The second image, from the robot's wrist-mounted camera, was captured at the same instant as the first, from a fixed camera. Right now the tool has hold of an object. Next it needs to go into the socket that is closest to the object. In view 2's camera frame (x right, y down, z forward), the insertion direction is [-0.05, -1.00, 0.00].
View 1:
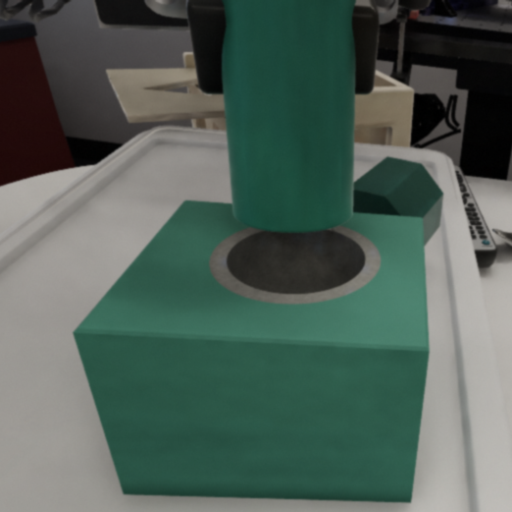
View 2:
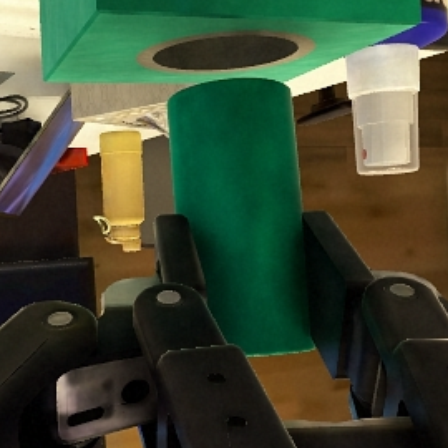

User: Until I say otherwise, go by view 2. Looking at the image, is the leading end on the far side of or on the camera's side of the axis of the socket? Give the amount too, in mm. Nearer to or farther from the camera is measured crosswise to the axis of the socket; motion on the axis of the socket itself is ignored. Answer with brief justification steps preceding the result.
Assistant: View 2: leading end at x=228, y=97, socket at x=224, y=54
View 1: leading end at x=294, y=213, socket at x=297, y=256
Let g be the gap along the axis, d the offset away from view 2's camera, and s the offset to the right in view 2
s ≈ 0.3 mm
In view 2 it looks 9.8 mm out along the axis: 0.97 g + 0.22 d = 9.8
In view 1 it looks 10.9 mm out along the axis: 0.87 g - 0.48 d + 0.11 s = 10.9
Solving: g = 10.8 mm, d = -3.1 mm
=> 3.1 mm to the camera's side
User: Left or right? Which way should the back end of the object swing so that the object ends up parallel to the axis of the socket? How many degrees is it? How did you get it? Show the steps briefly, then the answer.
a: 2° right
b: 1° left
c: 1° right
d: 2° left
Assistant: Leading end at x=228, y=97
50 mm back along its center line: x=246, y=309
If it were straight, that would be at x=238, y=308
The difference has a component of 7.2 px right
At about 4.34 px/mm, that's 7.2 / 4.34 = 1.7 mm
Its back end leans asin(1.7 / 50) = 2° that way, so its leading end points left
=> d
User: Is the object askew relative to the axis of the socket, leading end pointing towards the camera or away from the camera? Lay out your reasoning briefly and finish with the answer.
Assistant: If it were straight, the object would be seen about 80° from end-on
It's seen about 74° from end-on
Its back end leans 80 - 74 = 6° towards the camera, so its leading end points away from the camera
=> away
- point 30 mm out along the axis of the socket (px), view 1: x=293, y=143
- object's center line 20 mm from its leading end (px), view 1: x=291, y=132
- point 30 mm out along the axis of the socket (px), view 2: x=230, y=179
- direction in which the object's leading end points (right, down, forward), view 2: [-0.07, -0.99, 0.12]
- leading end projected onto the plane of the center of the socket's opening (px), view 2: x=225, y=51
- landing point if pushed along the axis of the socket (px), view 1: x=296, y=250
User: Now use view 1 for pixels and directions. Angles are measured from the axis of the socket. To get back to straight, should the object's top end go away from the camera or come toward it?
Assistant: Toward
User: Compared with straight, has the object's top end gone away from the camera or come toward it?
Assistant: Away
